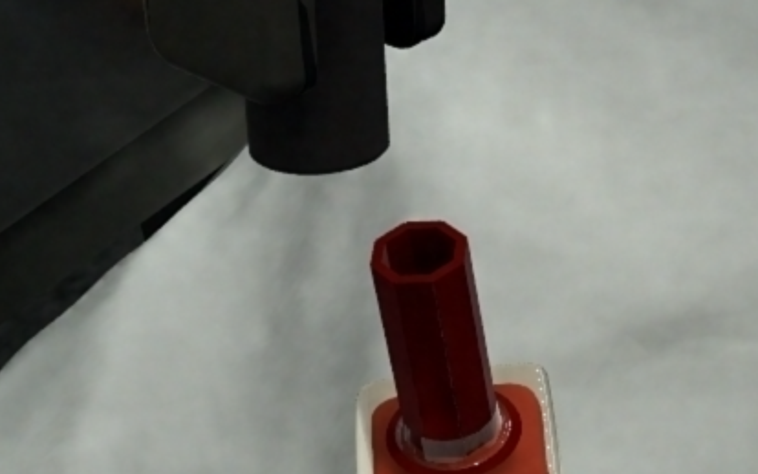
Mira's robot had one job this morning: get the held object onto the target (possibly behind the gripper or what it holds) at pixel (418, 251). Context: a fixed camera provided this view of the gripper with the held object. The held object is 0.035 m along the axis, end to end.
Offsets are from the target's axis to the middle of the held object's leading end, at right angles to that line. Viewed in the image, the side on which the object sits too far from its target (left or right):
Left
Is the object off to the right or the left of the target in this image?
The left
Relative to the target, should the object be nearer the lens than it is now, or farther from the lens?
Farther
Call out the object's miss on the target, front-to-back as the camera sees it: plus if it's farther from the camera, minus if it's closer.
-4.3 mm
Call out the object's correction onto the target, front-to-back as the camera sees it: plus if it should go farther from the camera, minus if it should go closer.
+4.3 mm
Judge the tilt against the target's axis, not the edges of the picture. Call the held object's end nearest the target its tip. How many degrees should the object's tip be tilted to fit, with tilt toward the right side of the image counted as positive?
7°
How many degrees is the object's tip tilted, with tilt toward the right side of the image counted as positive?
-7°
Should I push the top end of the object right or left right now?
Left
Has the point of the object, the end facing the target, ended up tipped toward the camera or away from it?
Toward the camera
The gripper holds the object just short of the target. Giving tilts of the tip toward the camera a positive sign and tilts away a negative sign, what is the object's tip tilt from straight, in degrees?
+13°
